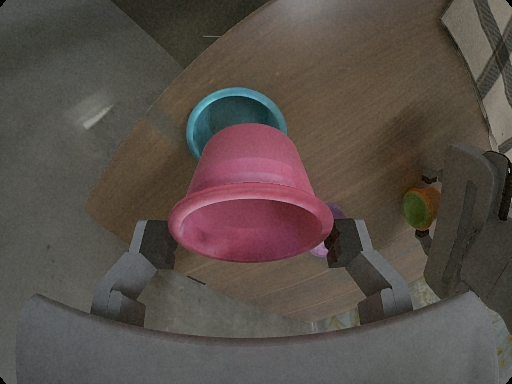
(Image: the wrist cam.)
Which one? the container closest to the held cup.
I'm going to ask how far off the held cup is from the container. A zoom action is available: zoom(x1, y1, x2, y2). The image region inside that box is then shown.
zoom(110, 40, 360, 290)
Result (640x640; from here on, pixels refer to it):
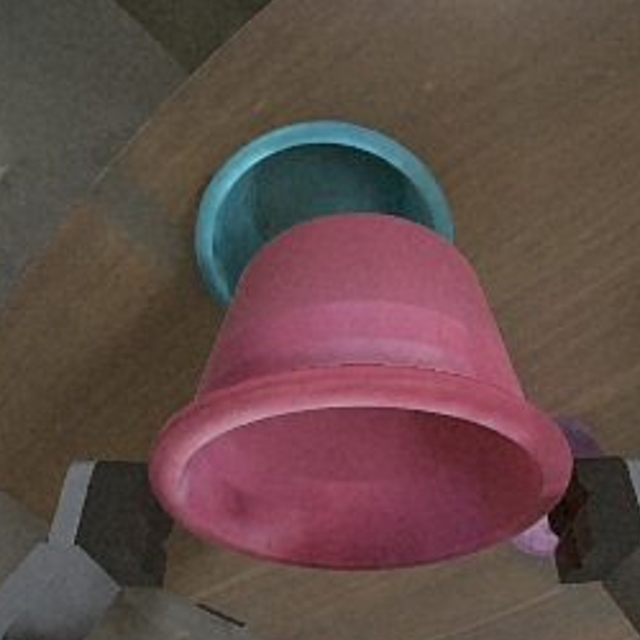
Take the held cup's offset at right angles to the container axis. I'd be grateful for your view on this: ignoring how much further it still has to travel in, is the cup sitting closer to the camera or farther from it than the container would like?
closer
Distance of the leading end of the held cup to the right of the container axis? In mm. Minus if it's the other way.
9.2
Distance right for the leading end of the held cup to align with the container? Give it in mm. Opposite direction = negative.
-9.2
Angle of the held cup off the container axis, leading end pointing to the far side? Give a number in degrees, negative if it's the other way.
-13
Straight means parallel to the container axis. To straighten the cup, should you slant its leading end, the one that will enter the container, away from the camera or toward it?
away
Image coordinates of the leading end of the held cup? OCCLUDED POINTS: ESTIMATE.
[358, 309]
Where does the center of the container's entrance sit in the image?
[322, 251]
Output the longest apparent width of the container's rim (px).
223 px
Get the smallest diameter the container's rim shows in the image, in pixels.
199 px
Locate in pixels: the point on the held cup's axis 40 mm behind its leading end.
[359, 476]
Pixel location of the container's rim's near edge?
[325, 142]
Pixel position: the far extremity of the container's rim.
[321, 343]
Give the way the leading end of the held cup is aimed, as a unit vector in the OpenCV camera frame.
[-0.02, -0.81, 0.59]
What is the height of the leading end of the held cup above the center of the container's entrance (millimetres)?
42.3 mm
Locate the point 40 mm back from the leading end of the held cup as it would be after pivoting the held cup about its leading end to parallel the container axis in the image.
[362, 444]
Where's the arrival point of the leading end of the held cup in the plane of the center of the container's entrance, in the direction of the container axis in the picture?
[356, 228]
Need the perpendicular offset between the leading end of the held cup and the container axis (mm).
11.9 mm
